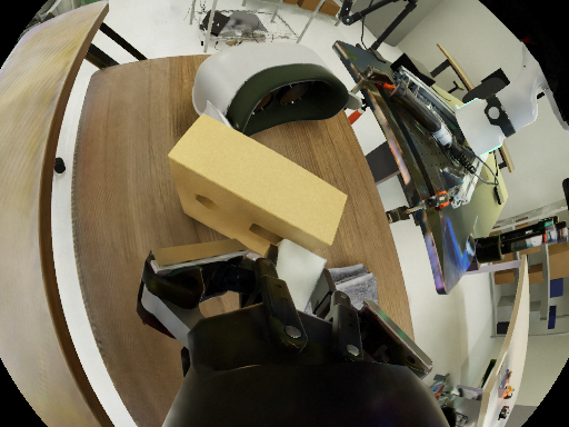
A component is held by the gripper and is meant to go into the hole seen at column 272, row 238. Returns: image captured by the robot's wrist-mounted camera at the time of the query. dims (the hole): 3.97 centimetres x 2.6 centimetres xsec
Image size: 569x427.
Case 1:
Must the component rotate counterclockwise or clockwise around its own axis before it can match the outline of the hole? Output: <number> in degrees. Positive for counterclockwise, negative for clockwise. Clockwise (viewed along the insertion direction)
0
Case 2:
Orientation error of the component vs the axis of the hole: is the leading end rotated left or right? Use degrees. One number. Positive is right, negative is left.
1
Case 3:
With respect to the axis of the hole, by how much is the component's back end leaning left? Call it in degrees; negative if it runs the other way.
1
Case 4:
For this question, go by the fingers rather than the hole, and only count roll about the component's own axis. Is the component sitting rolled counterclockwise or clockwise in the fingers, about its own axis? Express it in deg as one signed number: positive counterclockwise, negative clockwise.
-7
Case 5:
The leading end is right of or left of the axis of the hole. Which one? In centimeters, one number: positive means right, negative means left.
2.48
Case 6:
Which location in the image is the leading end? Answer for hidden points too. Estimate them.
[301, 250]
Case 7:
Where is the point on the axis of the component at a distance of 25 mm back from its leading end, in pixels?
[289, 279]
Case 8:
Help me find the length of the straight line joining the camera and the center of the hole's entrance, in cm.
17.3 cm
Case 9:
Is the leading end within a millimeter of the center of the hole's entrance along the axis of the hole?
Yes
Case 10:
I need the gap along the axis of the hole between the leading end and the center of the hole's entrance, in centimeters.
0.02 cm
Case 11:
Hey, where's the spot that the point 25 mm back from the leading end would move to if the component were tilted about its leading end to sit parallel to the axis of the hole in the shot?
[289, 279]
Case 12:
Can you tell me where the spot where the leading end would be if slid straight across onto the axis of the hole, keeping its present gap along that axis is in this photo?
[272, 238]
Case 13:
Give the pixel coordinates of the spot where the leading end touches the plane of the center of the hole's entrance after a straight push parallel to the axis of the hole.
[301, 249]
